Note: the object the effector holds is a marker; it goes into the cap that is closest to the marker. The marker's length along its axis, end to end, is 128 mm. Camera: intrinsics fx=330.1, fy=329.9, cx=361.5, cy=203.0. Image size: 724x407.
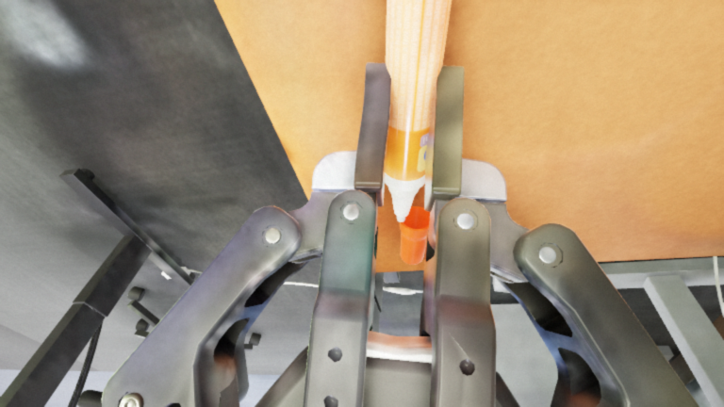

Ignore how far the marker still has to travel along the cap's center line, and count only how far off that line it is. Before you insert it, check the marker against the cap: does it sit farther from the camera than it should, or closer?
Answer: Closer

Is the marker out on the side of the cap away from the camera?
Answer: No

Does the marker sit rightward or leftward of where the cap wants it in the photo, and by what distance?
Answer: Leftward, 6.4 mm

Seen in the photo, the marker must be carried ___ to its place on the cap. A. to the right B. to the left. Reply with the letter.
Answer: A

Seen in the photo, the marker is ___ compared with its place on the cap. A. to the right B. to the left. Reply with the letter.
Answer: B
